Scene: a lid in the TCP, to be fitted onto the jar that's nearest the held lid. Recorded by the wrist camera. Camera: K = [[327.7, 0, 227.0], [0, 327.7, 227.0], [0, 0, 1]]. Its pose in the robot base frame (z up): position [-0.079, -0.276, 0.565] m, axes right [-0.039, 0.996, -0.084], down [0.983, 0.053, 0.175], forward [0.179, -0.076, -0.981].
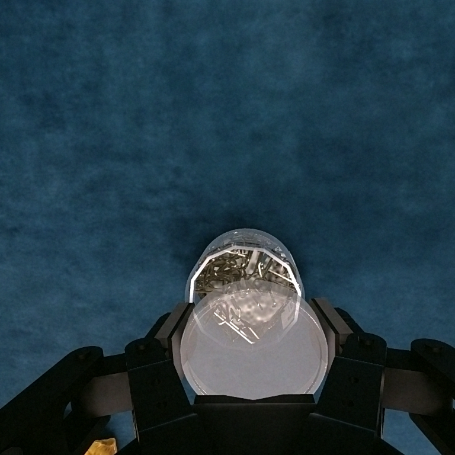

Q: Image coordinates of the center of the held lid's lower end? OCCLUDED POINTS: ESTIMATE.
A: (252, 344)
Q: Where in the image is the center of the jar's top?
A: (244, 300)
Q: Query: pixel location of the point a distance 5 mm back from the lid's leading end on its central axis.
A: (252, 351)
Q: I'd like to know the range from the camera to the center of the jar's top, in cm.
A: 15.2 cm
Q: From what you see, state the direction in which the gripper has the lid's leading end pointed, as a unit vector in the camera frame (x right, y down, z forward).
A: [0.06, -0.23, 0.97]
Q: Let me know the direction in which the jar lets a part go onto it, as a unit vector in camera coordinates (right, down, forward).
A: [0.08, -0.18, 0.98]
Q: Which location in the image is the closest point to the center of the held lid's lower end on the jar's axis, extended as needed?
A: (242, 314)
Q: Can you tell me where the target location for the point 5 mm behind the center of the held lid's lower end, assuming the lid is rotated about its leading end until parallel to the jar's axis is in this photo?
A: (252, 351)
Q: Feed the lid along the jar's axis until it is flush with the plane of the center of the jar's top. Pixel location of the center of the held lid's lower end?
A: (253, 327)
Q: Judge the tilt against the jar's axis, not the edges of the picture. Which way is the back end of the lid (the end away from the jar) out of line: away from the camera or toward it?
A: Away from the camera
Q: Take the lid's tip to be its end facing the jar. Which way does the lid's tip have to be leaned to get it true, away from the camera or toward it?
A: Away
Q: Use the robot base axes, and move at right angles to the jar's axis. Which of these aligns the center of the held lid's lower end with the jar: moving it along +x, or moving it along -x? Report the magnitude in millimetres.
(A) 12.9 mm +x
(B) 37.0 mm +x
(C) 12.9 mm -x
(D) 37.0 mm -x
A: C
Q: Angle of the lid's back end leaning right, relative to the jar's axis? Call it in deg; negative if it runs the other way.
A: 1
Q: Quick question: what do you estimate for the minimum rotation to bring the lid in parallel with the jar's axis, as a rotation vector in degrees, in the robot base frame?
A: [1, -3, 0]
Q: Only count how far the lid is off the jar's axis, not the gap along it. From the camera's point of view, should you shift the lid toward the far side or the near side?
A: The near side
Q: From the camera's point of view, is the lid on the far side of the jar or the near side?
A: The far side
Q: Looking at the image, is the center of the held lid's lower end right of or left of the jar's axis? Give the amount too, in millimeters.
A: right, 4.7 mm
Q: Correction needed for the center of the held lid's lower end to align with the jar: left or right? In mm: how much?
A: left, 4.7 mm
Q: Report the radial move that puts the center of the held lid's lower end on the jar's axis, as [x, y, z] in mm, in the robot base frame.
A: [-12.9, -4.7, 0.0]
